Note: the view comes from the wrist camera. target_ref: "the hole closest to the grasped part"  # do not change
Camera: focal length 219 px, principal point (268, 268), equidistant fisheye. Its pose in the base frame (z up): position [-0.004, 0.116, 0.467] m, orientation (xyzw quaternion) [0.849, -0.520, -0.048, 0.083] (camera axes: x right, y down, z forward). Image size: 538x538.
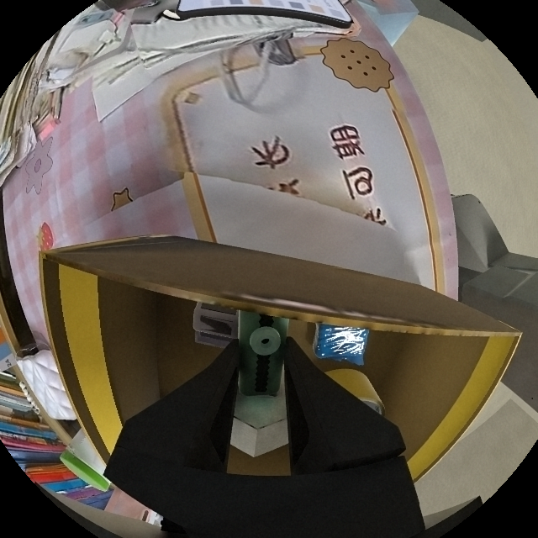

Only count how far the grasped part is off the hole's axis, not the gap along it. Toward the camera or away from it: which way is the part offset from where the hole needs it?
Toward

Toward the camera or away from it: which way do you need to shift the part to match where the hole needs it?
Away

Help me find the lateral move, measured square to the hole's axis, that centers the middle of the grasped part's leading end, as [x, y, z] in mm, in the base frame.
[0.2, -0.5, -2.8]

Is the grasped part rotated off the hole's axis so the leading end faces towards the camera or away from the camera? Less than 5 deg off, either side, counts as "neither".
neither

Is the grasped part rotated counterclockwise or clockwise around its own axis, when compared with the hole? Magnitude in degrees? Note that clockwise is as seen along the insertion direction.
11 deg counterclockwise

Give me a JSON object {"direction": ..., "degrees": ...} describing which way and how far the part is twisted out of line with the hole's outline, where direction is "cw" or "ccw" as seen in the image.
{"direction": "ccw", "degrees": 11}

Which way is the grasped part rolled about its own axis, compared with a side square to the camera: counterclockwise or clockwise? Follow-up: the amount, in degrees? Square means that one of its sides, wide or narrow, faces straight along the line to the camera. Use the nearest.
12 deg counterclockwise

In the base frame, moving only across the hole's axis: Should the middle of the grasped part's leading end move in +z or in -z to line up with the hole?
-z

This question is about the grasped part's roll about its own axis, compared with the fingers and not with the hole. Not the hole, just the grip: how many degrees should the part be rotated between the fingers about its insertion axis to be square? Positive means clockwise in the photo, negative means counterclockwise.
11°
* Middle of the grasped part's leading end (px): (258, 390)
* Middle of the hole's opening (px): (259, 387)
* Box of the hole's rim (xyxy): [238, 379, 279, 396]
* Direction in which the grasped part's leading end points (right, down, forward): [-0.08, 0.98, 0.18]
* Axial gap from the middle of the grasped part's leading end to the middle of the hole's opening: 0.3 mm
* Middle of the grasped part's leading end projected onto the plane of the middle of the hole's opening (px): (258, 390)
